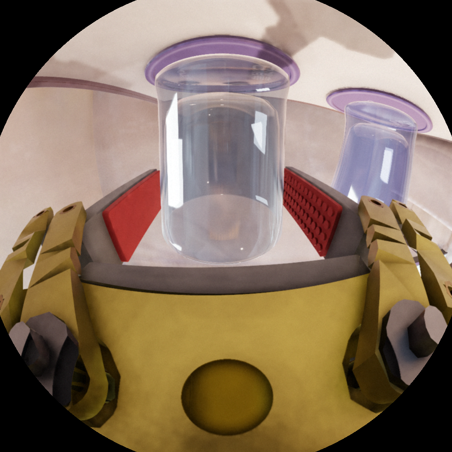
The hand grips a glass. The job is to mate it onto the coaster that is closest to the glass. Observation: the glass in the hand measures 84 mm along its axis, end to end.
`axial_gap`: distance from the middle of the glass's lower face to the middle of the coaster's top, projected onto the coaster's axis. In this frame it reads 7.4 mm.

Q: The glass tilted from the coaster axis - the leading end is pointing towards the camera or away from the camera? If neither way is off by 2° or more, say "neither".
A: towards

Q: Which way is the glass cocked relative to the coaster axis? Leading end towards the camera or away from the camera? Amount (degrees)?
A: 6° towards

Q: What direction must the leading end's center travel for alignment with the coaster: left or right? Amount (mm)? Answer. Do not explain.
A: 0 mm

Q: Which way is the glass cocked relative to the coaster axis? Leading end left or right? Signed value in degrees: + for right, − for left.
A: 0

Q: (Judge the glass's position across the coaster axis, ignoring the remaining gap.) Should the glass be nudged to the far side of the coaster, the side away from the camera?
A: Yes

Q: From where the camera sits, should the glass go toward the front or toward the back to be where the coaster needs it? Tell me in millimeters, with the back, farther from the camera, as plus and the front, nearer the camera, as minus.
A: +20 mm

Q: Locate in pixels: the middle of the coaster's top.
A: (222, 75)

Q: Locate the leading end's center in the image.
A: (222, 74)

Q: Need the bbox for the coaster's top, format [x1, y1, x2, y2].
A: [144, 38, 300, 93]

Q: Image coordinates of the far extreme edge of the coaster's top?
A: (221, 93)

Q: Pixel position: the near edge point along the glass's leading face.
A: (223, 51)

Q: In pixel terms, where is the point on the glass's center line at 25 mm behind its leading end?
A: (222, 120)

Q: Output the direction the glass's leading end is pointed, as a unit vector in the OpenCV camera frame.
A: [0.01, -0.81, -0.59]

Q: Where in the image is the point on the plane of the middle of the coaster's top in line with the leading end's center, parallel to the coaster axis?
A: (222, 62)

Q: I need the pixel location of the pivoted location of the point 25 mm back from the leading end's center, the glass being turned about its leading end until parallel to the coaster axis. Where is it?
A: (221, 120)
